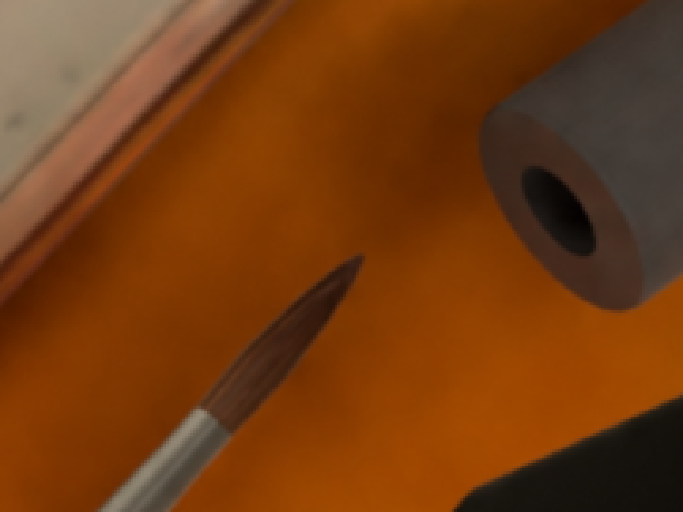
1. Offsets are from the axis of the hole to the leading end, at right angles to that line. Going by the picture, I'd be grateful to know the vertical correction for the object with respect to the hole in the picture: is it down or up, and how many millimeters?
Down, 6.3 mm

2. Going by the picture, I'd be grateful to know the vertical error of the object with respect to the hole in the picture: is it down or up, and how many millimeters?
Up, 6.3 mm

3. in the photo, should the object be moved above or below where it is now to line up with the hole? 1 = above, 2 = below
2

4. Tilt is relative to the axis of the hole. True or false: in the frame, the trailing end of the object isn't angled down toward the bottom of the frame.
False

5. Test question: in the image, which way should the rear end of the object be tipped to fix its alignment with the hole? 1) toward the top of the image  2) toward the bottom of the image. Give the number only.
1
